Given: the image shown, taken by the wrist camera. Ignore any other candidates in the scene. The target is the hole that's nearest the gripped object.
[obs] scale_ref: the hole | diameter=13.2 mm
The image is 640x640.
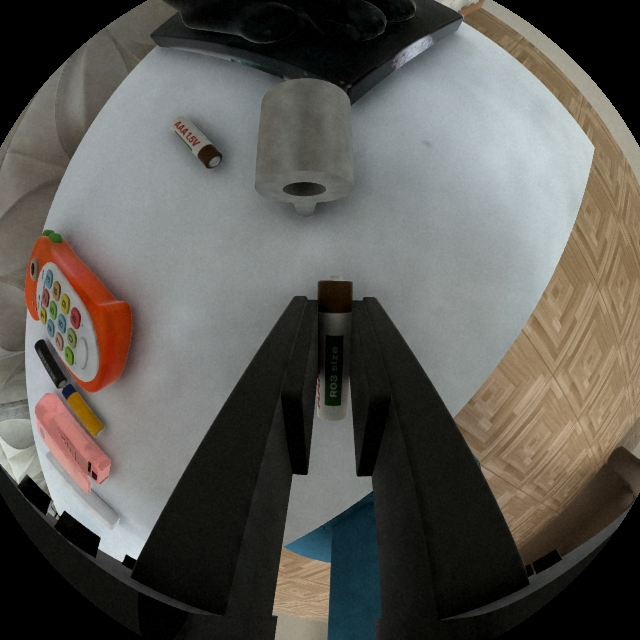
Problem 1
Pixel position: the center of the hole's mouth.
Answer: [304, 189]

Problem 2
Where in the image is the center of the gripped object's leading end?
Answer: [335, 275]

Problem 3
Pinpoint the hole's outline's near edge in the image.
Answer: [303, 182]

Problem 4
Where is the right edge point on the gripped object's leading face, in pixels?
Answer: [351, 275]

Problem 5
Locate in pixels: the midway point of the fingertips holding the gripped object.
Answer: [334, 334]

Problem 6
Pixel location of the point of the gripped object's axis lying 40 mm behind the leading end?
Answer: [332, 403]

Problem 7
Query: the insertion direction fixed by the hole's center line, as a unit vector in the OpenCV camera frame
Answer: [0.00, -0.98, -0.18]

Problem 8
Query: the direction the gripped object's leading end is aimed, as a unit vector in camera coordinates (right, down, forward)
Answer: [0.01, -0.98, -0.19]

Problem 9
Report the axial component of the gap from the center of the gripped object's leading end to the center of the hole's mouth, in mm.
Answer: 26.8 mm

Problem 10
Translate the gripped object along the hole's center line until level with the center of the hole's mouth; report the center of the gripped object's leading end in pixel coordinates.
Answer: [334, 185]

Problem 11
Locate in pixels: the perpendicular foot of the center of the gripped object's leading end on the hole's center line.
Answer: [304, 275]

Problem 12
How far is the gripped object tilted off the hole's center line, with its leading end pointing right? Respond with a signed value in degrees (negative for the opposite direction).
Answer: 1

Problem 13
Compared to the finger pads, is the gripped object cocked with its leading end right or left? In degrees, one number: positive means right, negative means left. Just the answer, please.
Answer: 0

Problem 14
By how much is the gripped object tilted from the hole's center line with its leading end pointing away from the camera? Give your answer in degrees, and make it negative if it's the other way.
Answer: -1

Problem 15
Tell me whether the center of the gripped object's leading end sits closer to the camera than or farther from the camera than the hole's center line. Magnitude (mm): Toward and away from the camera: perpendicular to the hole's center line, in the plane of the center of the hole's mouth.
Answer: Closer, 3.5 mm
